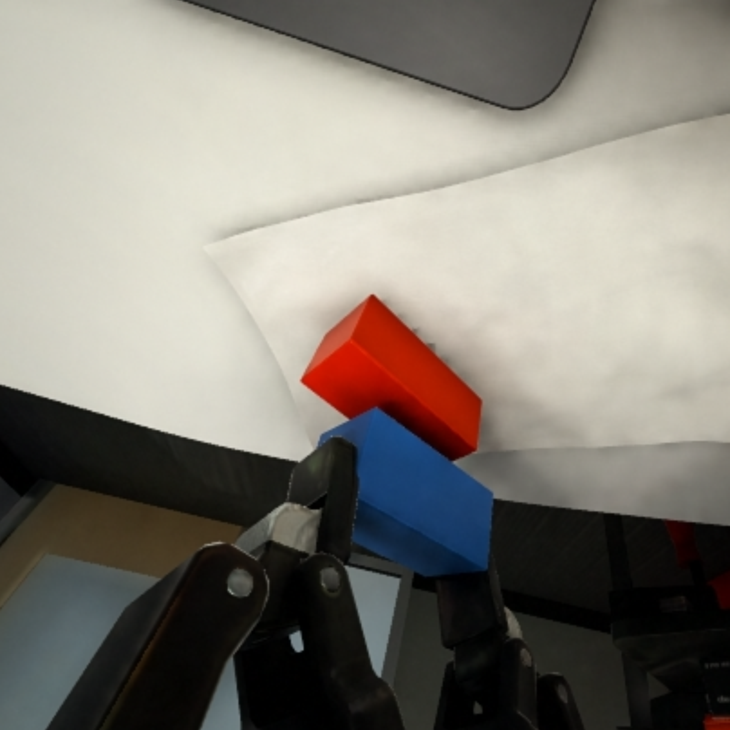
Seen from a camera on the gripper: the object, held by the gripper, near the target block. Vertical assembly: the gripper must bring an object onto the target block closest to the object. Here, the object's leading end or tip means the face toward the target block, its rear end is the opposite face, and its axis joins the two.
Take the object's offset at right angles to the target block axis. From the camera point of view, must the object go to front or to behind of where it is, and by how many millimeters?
To front, 11.2 mm
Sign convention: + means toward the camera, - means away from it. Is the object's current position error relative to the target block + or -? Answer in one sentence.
The error is -.
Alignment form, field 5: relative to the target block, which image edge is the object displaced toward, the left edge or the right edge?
Right edge
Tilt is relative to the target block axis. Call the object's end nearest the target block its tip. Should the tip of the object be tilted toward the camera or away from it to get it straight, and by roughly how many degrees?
Away from the camera, 7°
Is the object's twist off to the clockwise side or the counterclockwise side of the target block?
clockwise
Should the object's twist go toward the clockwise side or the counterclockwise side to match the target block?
counterclockwise
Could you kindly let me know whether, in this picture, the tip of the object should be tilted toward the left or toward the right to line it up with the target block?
The tip should be tilted toward the right.
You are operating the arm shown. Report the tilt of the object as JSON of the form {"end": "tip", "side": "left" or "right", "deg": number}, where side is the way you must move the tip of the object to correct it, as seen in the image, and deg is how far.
{"end": "tip", "side": "right", "deg": 2}
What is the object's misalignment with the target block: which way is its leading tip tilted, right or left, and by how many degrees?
Left, 2 degrees
